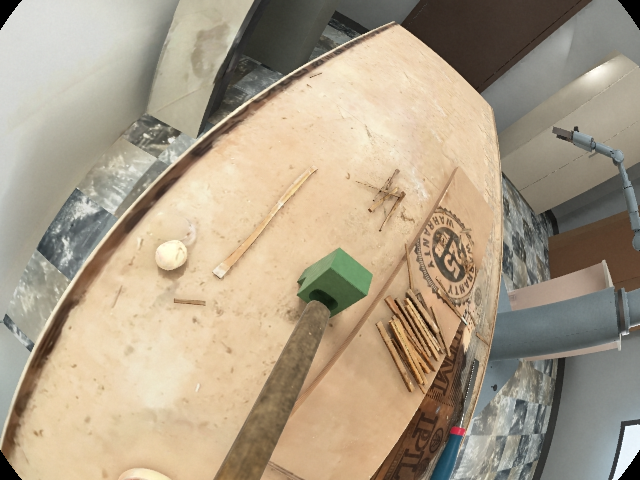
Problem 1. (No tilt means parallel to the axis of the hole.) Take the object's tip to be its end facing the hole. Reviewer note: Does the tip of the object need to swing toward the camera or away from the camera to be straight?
The tip needs to swing 9° toward the camera.
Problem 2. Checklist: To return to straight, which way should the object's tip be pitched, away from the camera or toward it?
The tip should be pitched 9° toward the camera.
